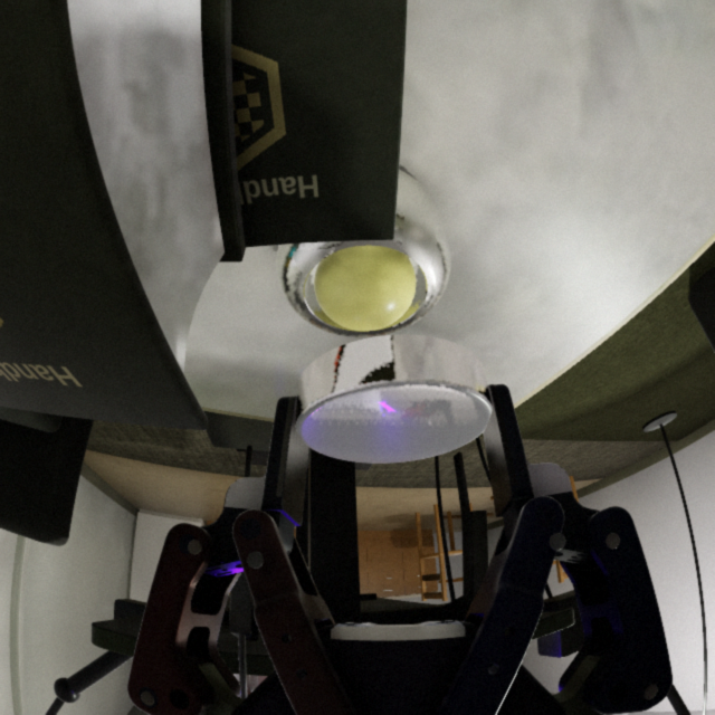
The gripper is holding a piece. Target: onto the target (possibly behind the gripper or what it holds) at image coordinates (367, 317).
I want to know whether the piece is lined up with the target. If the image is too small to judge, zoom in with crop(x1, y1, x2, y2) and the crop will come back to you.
crop(240, 190, 550, 500)
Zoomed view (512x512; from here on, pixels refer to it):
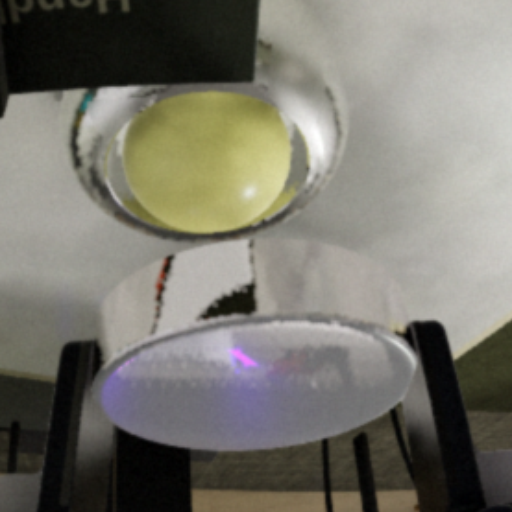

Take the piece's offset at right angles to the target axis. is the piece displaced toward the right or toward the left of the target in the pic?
toward the right

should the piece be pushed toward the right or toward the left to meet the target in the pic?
toward the left

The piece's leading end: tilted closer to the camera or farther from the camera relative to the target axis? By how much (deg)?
0°

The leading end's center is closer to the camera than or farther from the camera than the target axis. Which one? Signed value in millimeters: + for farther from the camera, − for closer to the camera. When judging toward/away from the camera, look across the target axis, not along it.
2.4

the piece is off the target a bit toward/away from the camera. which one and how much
away, 2.4 mm

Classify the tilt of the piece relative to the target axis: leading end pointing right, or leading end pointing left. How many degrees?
Right, 1°
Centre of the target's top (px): (210,209)
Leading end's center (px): (251,334)
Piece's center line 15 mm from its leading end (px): (257,401)
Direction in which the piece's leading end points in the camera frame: [-0.03, -0.82, 0.57]
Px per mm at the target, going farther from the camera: 2.8

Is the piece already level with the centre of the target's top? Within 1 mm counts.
No
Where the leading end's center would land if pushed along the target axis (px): (239,214)
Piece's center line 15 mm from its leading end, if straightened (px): (257,401)
